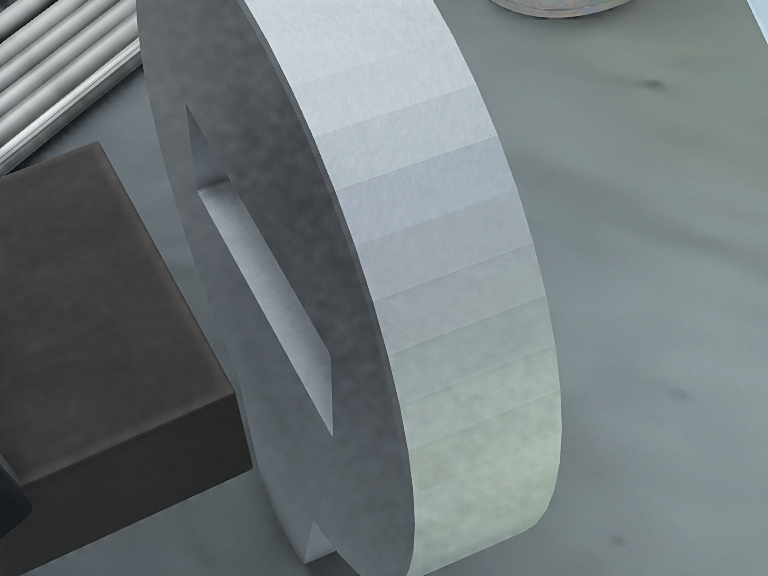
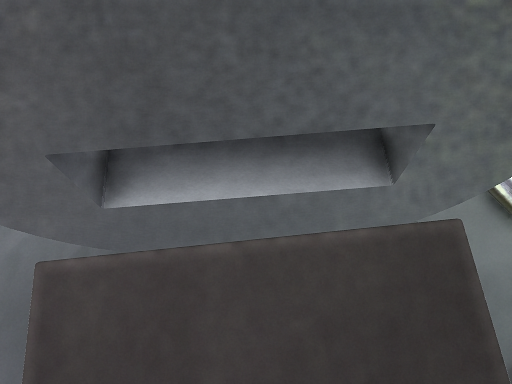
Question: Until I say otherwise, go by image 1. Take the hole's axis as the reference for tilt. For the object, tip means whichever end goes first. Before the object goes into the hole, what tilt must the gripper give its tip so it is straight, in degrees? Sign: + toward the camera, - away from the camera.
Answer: -2°
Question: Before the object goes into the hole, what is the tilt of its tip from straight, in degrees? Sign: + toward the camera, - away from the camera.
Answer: +2°
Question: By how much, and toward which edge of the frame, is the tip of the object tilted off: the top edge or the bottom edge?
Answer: 3° toward the top edge
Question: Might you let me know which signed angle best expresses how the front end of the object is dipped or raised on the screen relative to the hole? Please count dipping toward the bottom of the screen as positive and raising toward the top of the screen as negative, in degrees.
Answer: -3°
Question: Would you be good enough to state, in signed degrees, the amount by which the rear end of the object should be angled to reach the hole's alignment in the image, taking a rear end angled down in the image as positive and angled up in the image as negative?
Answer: -3°
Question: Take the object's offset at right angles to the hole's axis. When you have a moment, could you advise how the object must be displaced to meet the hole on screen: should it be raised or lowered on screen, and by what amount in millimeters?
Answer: Raised, 0.7 mm
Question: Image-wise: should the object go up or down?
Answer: Up
